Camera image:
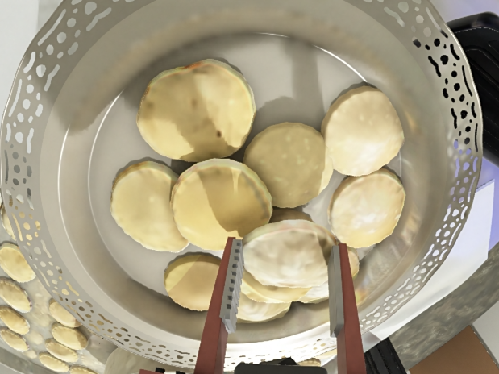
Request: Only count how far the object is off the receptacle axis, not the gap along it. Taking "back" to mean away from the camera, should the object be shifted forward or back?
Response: forward
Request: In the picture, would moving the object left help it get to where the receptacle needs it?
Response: Yes
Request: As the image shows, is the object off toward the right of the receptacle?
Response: Yes
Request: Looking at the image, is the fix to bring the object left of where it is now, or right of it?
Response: The fix is to bring it left.
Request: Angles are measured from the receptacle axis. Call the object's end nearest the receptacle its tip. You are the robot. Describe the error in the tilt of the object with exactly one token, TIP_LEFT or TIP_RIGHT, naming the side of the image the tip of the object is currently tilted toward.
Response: TIP_RIGHT
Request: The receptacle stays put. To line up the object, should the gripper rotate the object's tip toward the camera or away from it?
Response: Rotate the tip 10° away from the camera.
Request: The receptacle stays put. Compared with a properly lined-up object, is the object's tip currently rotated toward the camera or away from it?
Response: The tip is rotated 10° toward the camera.
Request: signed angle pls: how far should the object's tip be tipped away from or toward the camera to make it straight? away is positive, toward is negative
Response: +10°
